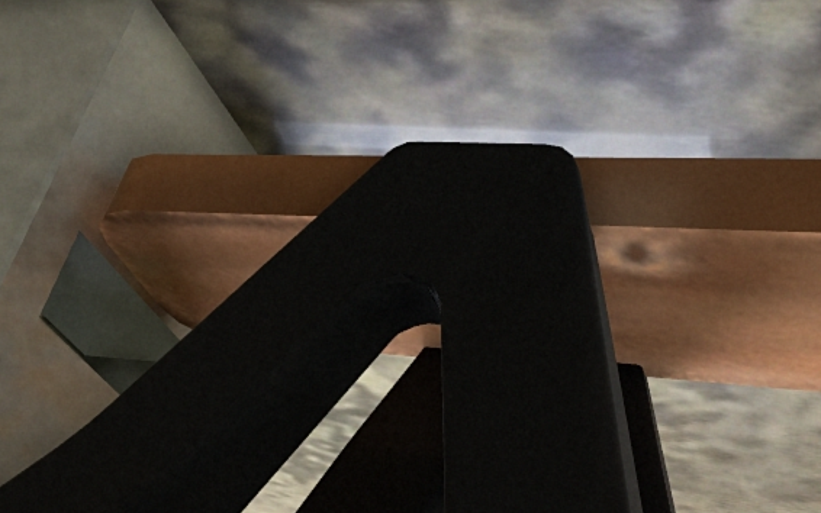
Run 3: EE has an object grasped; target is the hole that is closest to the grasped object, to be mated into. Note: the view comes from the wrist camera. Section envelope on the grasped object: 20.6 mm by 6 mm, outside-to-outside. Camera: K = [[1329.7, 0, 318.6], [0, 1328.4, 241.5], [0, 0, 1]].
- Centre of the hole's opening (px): (128, 343)
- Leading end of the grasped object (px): (147, 249)
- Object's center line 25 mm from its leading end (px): (393, 261)
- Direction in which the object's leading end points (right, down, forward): [-0.88, -0.04, 0.48]

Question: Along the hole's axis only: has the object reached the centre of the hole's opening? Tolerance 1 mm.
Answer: Yes
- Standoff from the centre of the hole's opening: 0.3 mm
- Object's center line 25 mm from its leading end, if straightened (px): (392, 258)
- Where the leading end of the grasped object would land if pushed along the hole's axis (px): (145, 249)
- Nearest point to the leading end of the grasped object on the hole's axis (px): (130, 343)

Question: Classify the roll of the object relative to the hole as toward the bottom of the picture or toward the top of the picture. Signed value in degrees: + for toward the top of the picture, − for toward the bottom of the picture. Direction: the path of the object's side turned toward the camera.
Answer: +1.3

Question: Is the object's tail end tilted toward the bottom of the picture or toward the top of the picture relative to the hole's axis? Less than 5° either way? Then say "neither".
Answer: neither

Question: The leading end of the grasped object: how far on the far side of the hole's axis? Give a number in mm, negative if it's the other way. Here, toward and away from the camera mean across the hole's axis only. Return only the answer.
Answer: +1.7

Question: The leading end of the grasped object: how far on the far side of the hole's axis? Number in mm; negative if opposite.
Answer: +1.7

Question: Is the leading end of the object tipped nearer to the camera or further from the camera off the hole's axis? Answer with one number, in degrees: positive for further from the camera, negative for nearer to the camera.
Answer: -0.5

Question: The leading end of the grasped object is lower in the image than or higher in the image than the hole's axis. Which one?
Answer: Higher
